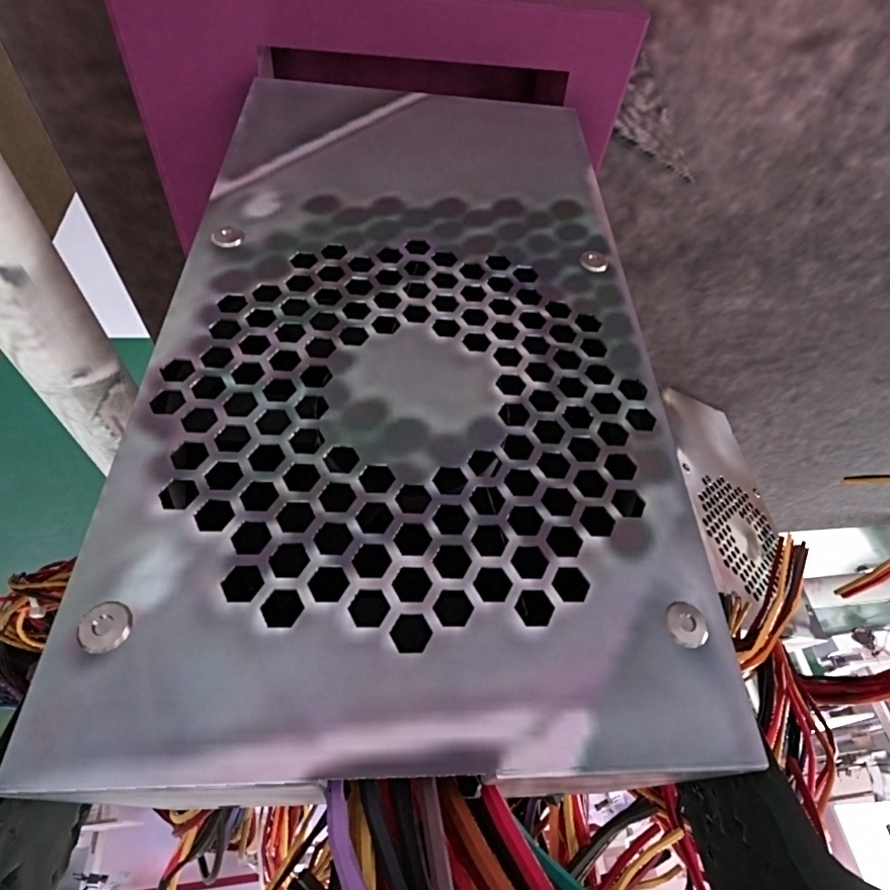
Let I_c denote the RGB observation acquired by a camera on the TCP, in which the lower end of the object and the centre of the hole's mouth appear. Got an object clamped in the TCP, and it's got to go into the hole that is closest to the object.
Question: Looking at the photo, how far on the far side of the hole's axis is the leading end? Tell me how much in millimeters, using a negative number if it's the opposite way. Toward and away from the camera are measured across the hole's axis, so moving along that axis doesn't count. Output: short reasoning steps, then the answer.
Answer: Leading end at (414, 199), hole at (413, 170)
Gap along the axis ≈ 11.2 mm
Pushed straight in, it lands at (411, 178)
Its miss has a component of 7.5 px away from the camera
Scale that way ≈ 2.93 px/mm
Offset = 7.5 / 2.93 = 2.6 mm
Answer: 2.6
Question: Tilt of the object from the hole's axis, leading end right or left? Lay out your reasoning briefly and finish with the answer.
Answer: Leading end at (414, 199)
50 mm back along its center line: (411, 318)
If it were straight, that would be at (427, 316)
The difference has a component of 16.3 px left
At about 3.96 px/mm, that's 16.3 / 3.96 = 4.1 mm
Its rear end leans asin(4.1 / 50) = 5° that way, so its leading end points right
Answer: Right
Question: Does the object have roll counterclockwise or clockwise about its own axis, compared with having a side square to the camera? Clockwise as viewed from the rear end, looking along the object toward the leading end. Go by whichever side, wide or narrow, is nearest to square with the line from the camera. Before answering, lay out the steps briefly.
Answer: Across its leading end, its midline runs from (273, 188) to (547, 210)
Square to the camera, that would run from (274, 192) to (548, 206)
So it's rolled about 2° clockwise
Answer: Clockwise
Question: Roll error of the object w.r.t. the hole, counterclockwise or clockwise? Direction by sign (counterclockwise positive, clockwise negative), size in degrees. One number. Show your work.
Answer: Across its leading end, its midline runs from (273, 188) to (547, 210)
Matched to the hole, that would run from (273, 187) to (547, 211)
So it's rolled about 1° counterclockwise
Answer: 1
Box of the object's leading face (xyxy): [254, 76, 575, 286]
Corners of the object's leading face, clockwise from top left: (254, 76), (575, 107), (527, 286), (287, 272)
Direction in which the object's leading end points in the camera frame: [-0.04, -0.81, 0.59]
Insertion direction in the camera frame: [-0.12, -0.80, 0.58]
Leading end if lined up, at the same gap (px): (415, 191)
